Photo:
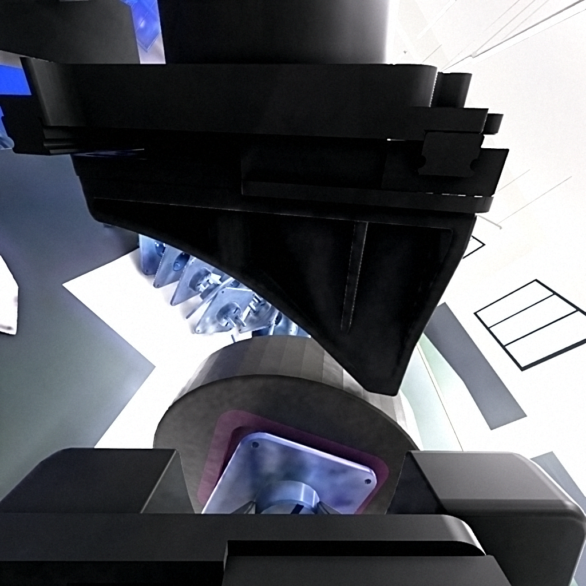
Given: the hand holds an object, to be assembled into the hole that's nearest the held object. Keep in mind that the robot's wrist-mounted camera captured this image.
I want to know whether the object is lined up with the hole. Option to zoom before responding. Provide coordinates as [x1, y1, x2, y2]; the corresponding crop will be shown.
[160, 236, 510, 586]
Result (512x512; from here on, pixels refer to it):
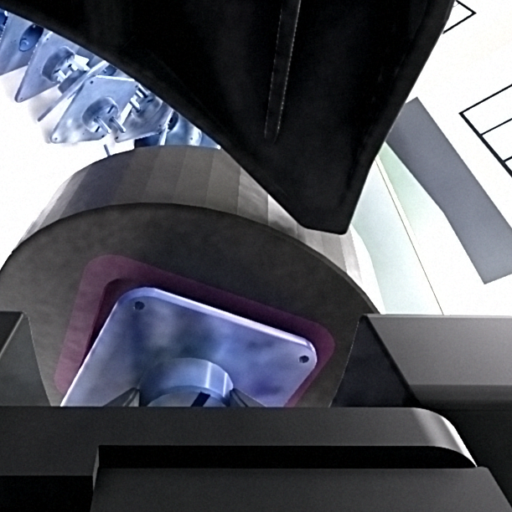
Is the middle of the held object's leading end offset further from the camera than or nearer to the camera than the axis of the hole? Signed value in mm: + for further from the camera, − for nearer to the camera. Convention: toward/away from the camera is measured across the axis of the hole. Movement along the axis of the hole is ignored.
-8.8
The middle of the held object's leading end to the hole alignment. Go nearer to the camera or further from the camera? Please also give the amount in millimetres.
8.8 mm further
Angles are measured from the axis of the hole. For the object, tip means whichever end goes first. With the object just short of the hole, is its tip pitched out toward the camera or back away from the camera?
Back away from the camera
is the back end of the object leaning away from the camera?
no
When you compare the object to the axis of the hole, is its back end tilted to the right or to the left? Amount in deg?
9° right
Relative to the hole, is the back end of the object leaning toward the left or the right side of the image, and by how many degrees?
Toward the right side, 9 degrees
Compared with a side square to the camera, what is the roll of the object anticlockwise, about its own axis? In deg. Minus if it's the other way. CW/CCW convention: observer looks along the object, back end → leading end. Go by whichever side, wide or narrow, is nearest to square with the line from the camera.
-25
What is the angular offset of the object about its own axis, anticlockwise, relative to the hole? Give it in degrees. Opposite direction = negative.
-8
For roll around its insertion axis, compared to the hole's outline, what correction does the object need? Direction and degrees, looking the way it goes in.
Counterclockwise 8°
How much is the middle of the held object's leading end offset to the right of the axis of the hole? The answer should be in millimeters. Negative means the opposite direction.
2.1
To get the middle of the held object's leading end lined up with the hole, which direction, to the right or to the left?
left
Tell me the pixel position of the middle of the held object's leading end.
(185, 381)
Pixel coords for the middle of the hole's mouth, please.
(181, 366)
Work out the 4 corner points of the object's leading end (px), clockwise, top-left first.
(129, 277), (325, 343), (229, 464), (53, 417)
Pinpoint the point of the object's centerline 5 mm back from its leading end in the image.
(185, 397)
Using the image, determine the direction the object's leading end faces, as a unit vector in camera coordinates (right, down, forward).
[-0.03, -0.36, 0.93]
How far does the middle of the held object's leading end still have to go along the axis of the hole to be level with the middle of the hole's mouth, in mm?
9.8 mm
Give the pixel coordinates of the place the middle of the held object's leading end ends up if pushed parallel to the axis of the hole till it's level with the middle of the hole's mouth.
(189, 352)
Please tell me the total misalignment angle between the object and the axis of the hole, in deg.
10
